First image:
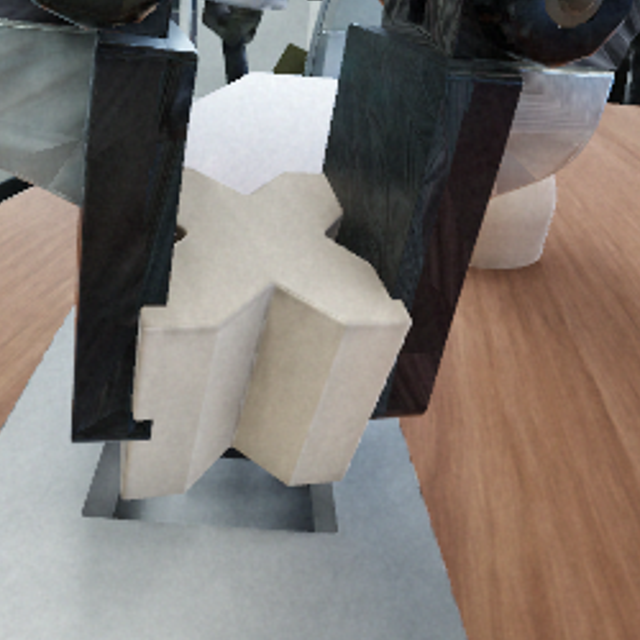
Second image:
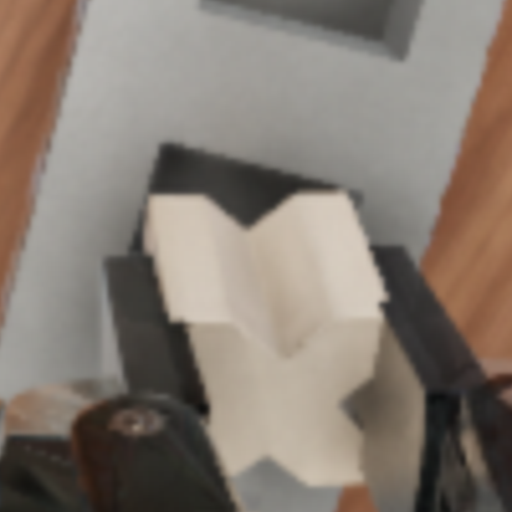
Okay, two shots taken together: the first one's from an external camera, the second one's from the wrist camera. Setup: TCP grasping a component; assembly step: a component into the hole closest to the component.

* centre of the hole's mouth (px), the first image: [217, 435]
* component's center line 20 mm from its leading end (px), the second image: [266, 381]
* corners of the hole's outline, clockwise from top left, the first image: [131, 363], [317, 376], [339, 537], [79, 516]

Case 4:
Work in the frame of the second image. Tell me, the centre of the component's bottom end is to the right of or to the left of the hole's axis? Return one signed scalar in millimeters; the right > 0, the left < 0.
0
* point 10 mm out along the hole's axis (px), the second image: [242, 292]
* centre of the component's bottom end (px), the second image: [240, 277]

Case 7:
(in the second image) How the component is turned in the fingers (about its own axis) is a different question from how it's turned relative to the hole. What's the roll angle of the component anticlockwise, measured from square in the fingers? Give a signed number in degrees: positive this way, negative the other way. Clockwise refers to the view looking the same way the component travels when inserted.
-1

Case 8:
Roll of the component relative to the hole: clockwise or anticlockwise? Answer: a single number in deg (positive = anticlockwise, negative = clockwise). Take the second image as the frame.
14
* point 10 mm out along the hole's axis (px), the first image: [221, 363]
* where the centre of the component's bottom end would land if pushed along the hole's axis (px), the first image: [218, 432]
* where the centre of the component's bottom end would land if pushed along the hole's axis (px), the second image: [236, 263]

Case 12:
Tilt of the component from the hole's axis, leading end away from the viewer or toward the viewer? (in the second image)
toward

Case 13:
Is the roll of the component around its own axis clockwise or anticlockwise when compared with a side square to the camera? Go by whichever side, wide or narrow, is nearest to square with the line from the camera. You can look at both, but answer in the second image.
clockwise
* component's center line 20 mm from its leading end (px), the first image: [249, 270]
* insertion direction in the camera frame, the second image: [0.05, -0.24, 0.97]
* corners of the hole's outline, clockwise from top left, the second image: [160, 140], [365, 192], [303, 385], [104, 337]
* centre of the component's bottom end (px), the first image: [220, 395]
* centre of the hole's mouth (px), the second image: [234, 266]
